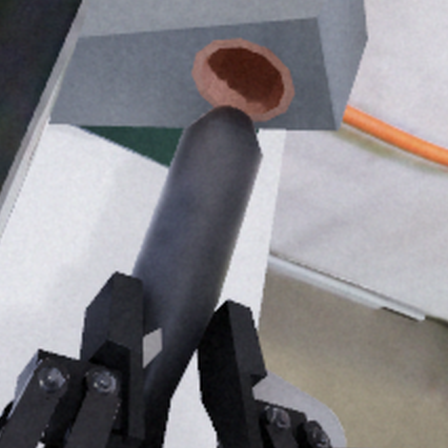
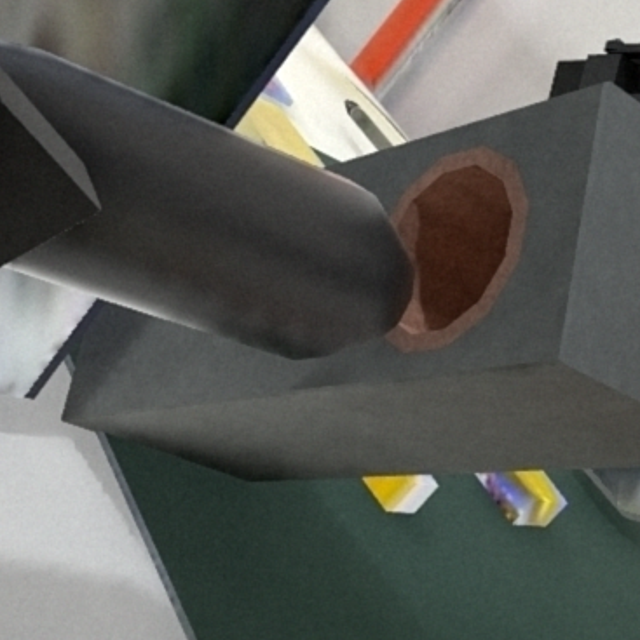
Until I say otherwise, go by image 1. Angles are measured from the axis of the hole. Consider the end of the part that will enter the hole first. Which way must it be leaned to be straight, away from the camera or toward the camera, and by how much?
Away from the camera, 4°

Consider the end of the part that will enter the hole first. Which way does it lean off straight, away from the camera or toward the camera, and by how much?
Toward the camera, 4°

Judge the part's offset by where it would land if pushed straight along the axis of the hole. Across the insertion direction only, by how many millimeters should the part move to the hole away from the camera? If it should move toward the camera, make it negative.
-8.9 mm

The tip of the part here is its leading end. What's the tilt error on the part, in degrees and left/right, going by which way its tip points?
5° left
